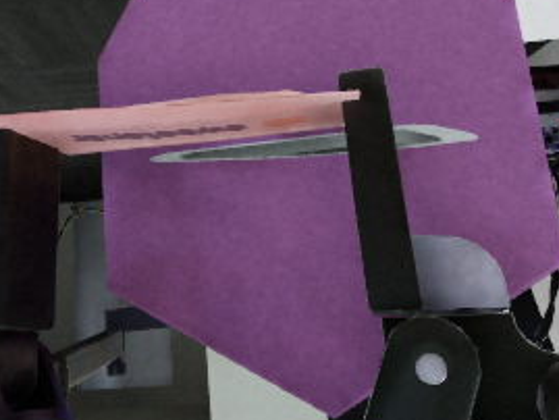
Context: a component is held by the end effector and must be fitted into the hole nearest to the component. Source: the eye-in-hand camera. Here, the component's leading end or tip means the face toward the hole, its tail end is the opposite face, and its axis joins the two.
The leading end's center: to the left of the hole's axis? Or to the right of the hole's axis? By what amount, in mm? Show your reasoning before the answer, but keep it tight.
Leading end at (203, 141), hole at (304, 148)
Gap along the axis ≈ 32.0 mm
Pushed straight in, it lands at (232, 161)
Its miss has a component of 72.3 px to the left
Scale that way ≈ 3.98 px/mm
Offset = 72.3 / 3.98 = 18.2 mm
Final answer: left, 18.2 mm
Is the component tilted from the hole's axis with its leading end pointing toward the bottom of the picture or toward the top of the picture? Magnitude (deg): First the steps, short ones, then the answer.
Leading end at (203, 141)
30 mm back along its center line: (160, 110)
If it were straight, that would be at (161, 112)
The difference has a component of 2.8 px toward the top of the picture
At about 5.93 px/mm, that's 2.8 / 5.93 = 0.5 mm
Its tail end leans asin(0.5 / 30) = 1° that way, so its leading end points toward the bottom of the picture
Final answer: down, 1°
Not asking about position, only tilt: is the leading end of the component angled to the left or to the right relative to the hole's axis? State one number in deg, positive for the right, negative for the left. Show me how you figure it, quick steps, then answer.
Leading end at (203, 141)
30 mm back along its center line: (160, 110)
If it were straight, that would be at (161, 112)
The difference has a component of 1.3 px to the left
At about 5.81 px/mm, that's 1.3 / 5.81 = 0.2 mm
Its tail end leans asin(0.2 / 30) = 0° that way
Final answer: 0
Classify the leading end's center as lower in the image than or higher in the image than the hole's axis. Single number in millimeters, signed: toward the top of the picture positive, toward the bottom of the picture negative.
-2.7
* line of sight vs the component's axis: 17°
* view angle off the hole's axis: 10°
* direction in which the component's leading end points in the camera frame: [0.27, 0.23, 0.94]
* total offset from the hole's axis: 18.3 mm
